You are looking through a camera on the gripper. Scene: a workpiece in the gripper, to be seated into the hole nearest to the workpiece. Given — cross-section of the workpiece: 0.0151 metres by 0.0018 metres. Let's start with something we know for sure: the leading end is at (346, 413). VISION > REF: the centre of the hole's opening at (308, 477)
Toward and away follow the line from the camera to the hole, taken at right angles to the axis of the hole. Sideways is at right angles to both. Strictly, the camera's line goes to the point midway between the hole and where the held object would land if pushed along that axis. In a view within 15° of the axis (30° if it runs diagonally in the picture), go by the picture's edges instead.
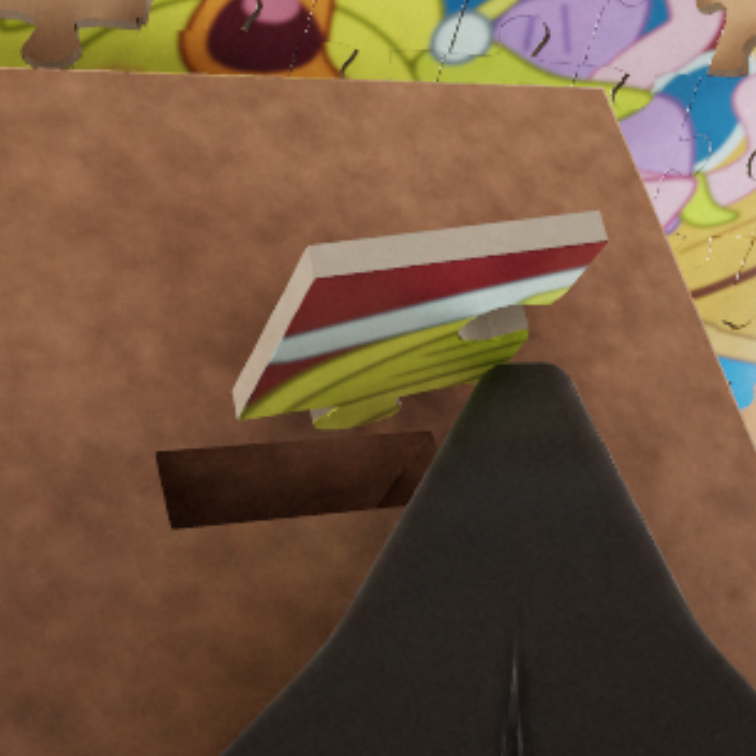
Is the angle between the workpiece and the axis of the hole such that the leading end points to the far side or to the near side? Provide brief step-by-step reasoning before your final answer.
If it were straight, the workpiece would be seen about 38° from end-on
It's seen about 23° from end-on
Its back end leans 38 - 23 = 15° to the near side, so its leading end points to the far side
So: Far side

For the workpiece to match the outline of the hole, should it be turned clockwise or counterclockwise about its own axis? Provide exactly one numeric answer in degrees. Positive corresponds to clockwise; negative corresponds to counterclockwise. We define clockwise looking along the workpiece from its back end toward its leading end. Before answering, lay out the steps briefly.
Across its leading end, its midline runs from (305, 420) to (386, 407)
Matched to the hole, that would run from (305, 419) to (387, 407)
So it's rolled about 1° counterclockwise
So: 1

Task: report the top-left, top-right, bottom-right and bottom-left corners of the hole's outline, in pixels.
(154, 451), (431, 430), (453, 501), (171, 529)

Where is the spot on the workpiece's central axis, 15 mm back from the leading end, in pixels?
(410, 320)

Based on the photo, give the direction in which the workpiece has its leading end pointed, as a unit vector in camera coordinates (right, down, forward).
[-0.34, 0.49, 0.80]

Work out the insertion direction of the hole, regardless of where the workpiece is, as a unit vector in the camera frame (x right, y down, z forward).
[-0.43, 0.66, 0.61]

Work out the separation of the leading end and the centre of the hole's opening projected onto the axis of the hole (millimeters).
7.4

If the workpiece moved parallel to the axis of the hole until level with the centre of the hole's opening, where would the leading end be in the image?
(305, 478)
